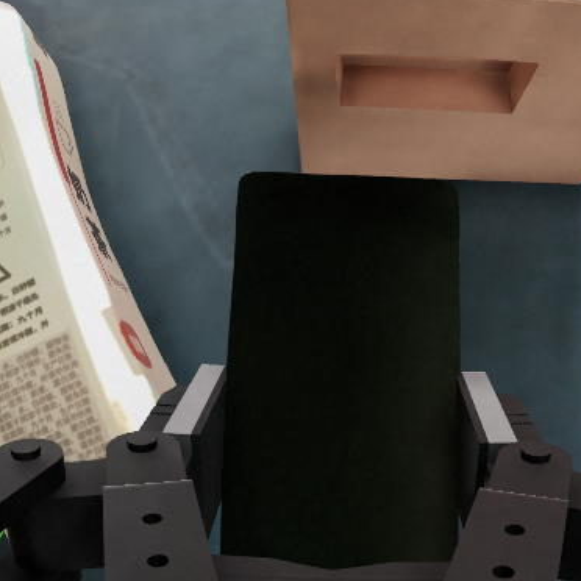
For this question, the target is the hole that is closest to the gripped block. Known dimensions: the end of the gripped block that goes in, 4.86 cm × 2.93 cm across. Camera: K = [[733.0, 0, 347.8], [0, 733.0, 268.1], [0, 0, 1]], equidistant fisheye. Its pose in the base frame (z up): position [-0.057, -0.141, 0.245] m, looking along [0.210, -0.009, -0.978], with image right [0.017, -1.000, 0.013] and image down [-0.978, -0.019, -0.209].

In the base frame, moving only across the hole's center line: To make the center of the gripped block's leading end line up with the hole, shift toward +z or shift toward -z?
-z
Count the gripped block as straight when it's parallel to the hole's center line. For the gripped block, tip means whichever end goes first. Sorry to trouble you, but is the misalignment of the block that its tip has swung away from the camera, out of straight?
Yes
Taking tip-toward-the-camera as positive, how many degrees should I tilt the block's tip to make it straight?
2 degrees
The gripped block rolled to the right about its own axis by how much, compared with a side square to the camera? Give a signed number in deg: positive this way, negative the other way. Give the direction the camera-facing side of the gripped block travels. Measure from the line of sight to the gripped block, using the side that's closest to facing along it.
+4
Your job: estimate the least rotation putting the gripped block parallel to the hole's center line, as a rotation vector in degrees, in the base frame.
[0, -2, 1]
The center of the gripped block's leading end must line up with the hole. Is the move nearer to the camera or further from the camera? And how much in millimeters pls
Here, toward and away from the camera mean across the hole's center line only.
7.8 mm further
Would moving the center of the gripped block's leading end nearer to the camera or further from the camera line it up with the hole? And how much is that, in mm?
7.8 mm further
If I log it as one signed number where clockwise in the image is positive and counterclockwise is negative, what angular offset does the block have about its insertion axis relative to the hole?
3°
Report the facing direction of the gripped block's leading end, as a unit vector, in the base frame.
[1.00, -0.01, -0.04]
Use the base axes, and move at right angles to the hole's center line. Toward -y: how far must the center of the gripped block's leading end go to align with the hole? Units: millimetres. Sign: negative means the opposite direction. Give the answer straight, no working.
+21.5
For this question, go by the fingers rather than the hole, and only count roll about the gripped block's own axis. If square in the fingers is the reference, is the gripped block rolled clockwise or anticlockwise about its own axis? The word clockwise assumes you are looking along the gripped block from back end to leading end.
Clockwise
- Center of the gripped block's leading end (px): (345, 195)
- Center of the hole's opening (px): (431, 85)
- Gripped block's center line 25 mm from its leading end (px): (342, 299)
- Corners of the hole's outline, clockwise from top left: (334, 52), (540, 63), (511, 113), (333, 106)
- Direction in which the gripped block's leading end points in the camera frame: [0.03, -0.97, 0.25]
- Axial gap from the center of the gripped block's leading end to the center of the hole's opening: 32.8 mm
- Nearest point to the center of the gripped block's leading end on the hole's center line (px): (433, 205)
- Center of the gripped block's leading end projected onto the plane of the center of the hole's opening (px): (348, 71)
